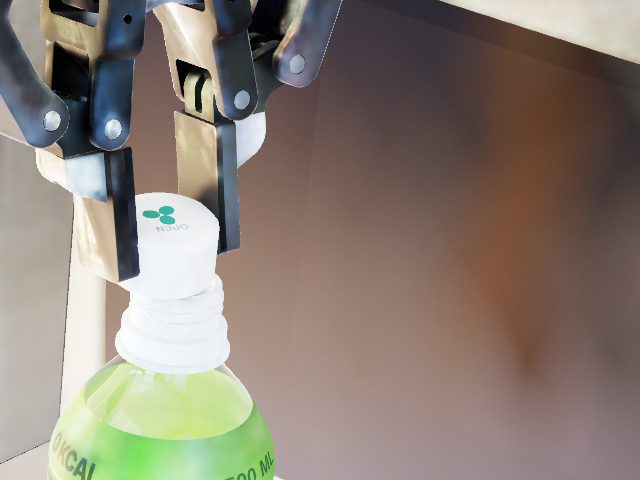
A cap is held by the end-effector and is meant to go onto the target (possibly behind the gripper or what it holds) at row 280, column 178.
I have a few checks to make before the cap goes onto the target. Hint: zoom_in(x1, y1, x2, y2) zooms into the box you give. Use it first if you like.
zoom_in(60, 140, 260, 340)
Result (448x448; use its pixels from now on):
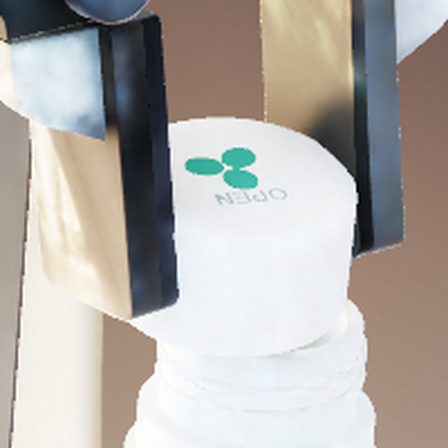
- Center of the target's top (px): (265,313)
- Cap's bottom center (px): (224,294)
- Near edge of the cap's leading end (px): (218,360)
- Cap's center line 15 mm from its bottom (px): (235,192)
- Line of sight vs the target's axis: 64°
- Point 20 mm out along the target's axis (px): (278,169)
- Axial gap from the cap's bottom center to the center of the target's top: 5.5 mm
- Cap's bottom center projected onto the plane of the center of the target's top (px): (221,334)

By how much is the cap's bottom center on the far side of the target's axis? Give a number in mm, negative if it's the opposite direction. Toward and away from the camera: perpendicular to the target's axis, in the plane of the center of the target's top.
-7.0

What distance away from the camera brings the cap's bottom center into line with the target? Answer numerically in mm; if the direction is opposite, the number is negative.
7.0

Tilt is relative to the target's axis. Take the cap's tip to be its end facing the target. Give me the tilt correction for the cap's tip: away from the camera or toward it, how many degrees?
Toward the camera, 7°

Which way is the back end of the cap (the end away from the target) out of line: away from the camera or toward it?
Toward it

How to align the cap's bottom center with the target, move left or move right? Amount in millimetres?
Right, 5.3 mm
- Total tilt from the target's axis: 7°
